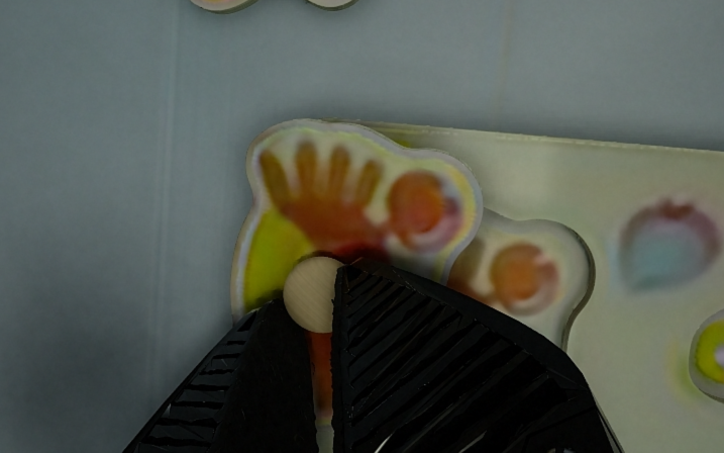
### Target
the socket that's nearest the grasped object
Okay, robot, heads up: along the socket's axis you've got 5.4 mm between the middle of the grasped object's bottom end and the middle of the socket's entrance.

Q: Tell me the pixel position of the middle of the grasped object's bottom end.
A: [344, 283]

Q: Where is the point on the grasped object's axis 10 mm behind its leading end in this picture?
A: [335, 299]

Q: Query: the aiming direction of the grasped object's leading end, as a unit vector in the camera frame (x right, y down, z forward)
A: [0.17, -0.18, 0.97]

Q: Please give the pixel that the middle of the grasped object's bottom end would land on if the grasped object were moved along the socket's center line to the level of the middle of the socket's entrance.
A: [348, 277]

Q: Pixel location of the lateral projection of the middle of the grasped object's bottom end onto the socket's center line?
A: [467, 368]

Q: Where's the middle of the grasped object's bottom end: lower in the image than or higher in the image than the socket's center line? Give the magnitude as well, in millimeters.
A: 16 mm higher

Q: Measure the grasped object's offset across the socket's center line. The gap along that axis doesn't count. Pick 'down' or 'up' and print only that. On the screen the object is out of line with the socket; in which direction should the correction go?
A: down

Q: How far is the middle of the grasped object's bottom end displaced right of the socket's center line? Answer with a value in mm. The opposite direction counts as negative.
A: -23

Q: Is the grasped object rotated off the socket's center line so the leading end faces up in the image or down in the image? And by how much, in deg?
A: 5° up

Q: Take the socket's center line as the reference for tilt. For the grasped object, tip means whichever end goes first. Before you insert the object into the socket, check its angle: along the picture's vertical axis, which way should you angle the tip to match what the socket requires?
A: Down

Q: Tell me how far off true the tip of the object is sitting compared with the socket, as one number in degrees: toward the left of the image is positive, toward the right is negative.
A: -3°

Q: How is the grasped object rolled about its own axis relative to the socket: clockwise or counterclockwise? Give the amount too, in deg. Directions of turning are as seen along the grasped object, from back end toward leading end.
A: 5° clockwise

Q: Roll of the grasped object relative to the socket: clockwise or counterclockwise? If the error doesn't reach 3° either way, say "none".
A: clockwise
